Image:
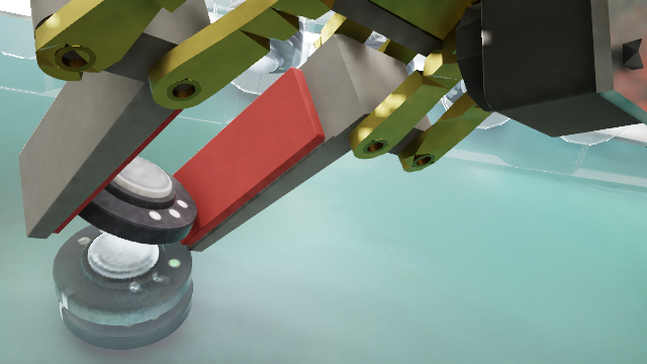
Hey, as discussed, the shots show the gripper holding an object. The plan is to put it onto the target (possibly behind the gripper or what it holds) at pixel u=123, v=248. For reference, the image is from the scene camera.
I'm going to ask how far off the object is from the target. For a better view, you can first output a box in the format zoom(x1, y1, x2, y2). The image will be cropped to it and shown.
zoom(40, 130, 250, 340)
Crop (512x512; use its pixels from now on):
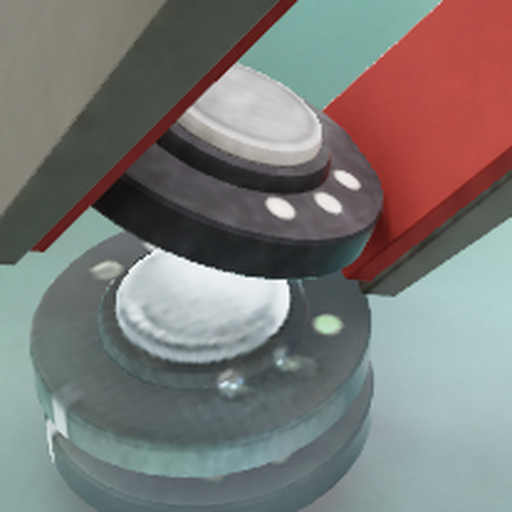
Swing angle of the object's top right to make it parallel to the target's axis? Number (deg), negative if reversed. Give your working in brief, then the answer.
Leading end at (208, 175)
10 mm back along its center line: (246, 99)
If it were straight, that would be at (205, 101)
The difference has a component of 41.5 px right
At about 10.01 px/mm, that's 41.5 / 10.01 = 4.1 mm
Its top leans asin(4.1 / 10) = 24° that way, so its leading end points left
Answer: -24
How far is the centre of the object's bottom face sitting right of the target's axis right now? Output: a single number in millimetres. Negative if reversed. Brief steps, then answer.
Leading end at (208, 175), target at (203, 289)
Gap along the axis ≈ 11.9 mm
Pushed straight on, it lands at (212, 257)
Its miss has a component of 10.6 px right
Scale that way ≈ 9.51 px/mm
Offset = 10.6 / 9.51 = 1.1 mm
Answer: 1.1
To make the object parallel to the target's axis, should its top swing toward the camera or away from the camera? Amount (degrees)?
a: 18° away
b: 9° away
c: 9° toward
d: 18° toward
c
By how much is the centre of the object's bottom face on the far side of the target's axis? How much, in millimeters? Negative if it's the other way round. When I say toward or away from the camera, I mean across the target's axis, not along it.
5.1
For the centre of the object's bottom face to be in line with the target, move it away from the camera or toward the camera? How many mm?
Toward, 5.1 mm
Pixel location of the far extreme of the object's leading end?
(194, 91)
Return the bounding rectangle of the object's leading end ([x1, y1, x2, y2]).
[36, 78, 365, 282]
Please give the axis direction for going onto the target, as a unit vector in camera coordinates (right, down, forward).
[-0.15, 0.78, 0.61]
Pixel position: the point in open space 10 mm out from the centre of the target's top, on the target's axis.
(199, 221)
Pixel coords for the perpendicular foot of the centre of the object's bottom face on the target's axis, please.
(199, 207)
